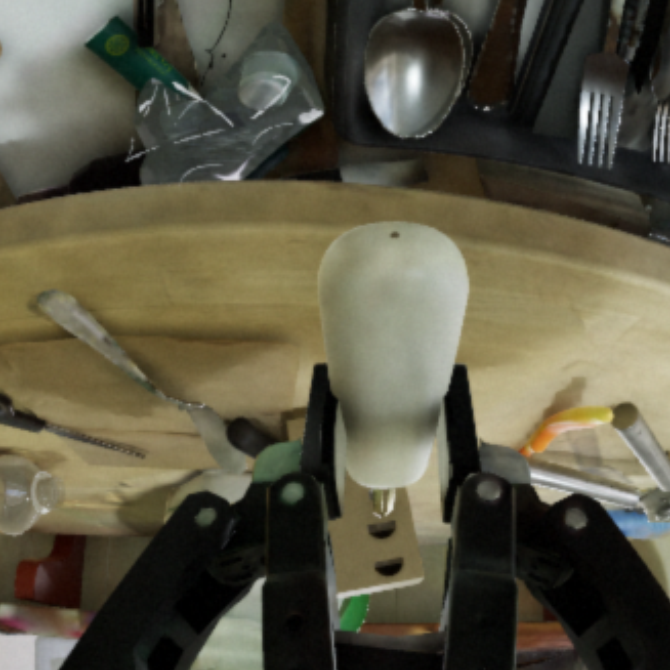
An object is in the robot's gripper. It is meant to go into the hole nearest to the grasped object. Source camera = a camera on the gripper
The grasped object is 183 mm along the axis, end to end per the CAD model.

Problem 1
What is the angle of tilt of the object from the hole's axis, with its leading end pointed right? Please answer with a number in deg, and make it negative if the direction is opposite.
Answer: -1
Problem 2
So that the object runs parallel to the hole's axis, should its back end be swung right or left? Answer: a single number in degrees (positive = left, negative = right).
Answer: +1
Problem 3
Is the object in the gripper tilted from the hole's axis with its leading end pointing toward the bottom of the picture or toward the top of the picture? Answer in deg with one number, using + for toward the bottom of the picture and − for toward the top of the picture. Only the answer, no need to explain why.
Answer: +4
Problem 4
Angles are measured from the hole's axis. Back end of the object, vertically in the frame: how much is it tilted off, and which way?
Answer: 4°, up
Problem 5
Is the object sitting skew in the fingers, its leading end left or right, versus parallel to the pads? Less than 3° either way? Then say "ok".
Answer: ok
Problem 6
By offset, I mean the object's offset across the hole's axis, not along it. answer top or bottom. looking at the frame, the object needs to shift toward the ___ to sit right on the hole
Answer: bottom
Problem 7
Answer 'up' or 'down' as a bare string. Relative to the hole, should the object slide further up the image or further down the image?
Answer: down
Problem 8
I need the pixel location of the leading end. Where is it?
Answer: (383,516)
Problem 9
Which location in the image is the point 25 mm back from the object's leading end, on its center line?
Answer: (384,501)
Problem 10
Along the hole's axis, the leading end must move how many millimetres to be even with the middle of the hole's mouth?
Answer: Can't tell exactly when looking along the axis: probably 0 to 27 mm. A look from the side would help.
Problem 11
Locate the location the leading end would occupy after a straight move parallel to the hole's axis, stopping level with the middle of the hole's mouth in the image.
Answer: (383,524)
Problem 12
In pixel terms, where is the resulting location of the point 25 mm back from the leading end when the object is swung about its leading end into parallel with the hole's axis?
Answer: (383,504)
